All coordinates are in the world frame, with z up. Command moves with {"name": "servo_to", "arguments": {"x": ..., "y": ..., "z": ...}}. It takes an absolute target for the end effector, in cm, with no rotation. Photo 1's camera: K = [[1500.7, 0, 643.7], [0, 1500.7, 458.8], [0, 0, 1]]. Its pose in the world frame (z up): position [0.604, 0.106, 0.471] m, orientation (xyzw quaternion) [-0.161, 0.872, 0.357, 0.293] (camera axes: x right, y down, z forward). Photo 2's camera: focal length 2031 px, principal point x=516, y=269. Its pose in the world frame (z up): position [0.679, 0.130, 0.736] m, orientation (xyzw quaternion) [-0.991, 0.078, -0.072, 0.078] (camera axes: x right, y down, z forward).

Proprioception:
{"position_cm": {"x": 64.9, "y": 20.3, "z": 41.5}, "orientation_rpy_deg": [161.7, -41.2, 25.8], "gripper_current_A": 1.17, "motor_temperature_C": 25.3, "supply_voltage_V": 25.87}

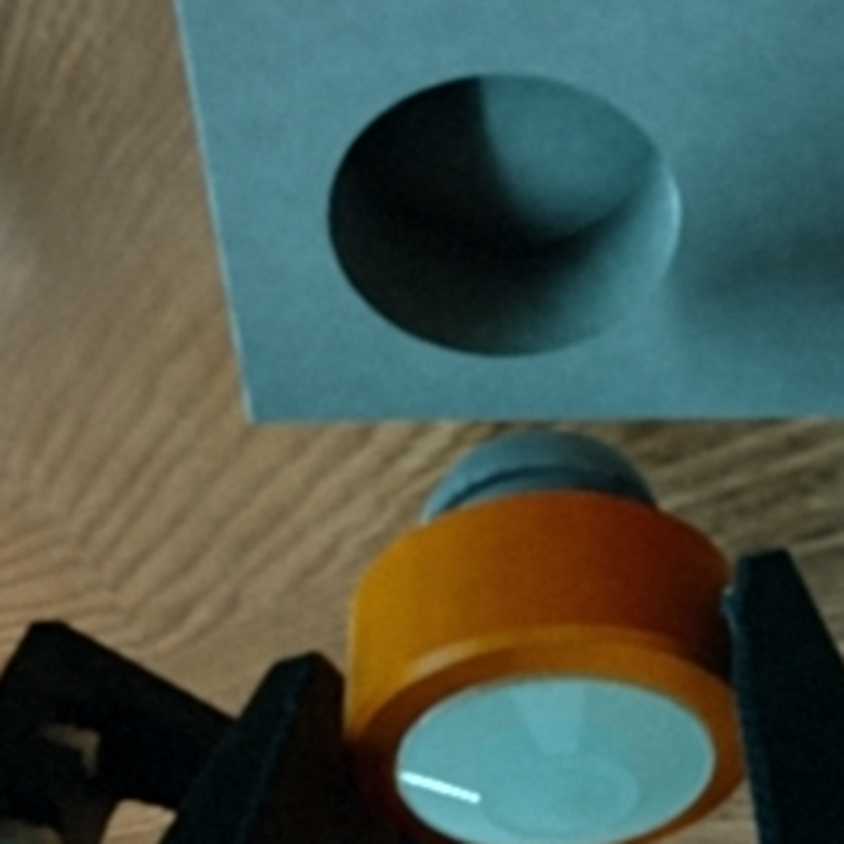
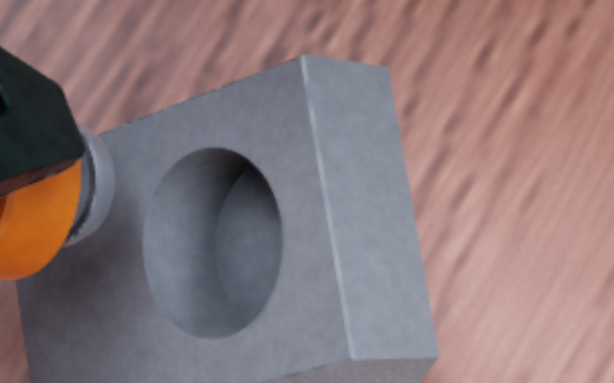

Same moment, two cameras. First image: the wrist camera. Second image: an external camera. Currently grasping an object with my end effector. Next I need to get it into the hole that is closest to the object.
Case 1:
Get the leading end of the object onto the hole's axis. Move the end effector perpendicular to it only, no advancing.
{"name": "servo_to", "arguments": {"x": 65.1, "y": 19.3, "z": 41.7}}
